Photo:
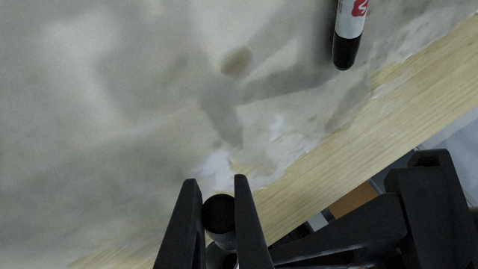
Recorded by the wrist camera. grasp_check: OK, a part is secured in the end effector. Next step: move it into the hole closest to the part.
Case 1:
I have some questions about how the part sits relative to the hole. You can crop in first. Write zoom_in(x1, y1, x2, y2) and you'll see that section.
zoom_in(170, 169, 270, 269)
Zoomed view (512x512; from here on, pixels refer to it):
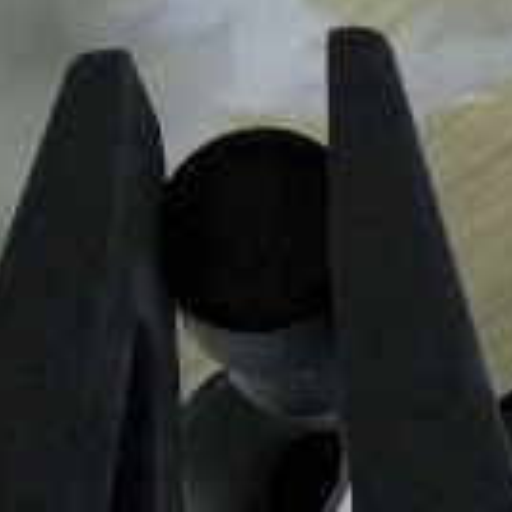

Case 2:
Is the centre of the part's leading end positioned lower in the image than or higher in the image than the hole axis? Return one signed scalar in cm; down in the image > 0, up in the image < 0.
-0.78

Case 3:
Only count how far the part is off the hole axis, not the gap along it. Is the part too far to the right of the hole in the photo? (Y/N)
Y

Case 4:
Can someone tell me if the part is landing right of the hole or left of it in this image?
It's landing right of it.

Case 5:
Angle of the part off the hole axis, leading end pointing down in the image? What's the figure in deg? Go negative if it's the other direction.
2.1

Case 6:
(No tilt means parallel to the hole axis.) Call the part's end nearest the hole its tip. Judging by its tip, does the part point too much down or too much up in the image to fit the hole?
down

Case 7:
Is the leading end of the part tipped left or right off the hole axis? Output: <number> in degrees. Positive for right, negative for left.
-8.2

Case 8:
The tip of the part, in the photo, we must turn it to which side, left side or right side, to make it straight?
right

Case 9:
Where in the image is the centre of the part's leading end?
[305, 337]

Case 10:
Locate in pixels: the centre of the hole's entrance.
[259, 455]

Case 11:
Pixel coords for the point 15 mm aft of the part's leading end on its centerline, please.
[276, 270]

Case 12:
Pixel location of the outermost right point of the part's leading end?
[387, 335]

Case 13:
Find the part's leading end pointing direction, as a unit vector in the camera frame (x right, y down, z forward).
[0.11, 0.51, 0.85]

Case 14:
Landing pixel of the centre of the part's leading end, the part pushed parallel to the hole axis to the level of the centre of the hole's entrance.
[309, 341]

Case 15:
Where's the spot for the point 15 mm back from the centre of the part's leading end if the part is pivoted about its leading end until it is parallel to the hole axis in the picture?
[244, 279]
